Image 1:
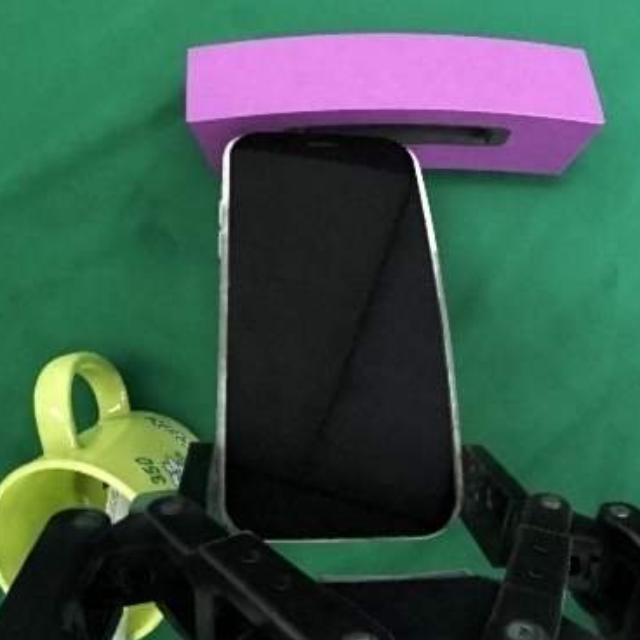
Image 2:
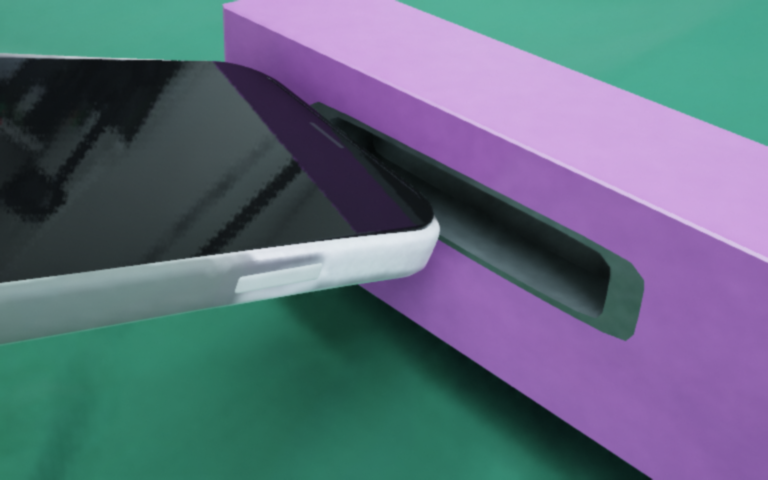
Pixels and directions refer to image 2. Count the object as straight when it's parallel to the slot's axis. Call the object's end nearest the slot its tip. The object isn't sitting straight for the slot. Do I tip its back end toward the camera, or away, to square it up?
Away
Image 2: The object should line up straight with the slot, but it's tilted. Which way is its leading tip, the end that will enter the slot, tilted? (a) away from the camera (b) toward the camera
a
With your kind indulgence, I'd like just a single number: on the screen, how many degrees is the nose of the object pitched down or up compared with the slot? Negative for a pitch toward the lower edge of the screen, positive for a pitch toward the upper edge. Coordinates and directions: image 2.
-11°
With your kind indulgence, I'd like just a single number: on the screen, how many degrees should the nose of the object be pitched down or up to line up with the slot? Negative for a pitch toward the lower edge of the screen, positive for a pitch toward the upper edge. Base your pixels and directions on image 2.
+11°
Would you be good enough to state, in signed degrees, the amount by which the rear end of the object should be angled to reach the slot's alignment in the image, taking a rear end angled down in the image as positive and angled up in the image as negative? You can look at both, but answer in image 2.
+11°
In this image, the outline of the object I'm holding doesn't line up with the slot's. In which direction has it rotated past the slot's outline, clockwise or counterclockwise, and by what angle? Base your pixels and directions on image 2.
Clockwise, 9°.
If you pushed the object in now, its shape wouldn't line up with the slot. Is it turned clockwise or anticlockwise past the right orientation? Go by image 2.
It's turned clockwise past it.
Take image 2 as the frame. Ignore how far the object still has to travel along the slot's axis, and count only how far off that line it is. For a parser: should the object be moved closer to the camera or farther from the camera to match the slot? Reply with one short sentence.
It should be moved closer to the camera.
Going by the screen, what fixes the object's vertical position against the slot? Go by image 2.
Bring it lower
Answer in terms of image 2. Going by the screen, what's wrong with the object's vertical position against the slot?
It's high
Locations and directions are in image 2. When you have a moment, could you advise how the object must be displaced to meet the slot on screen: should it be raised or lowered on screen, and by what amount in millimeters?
Lowered, 17.6 mm
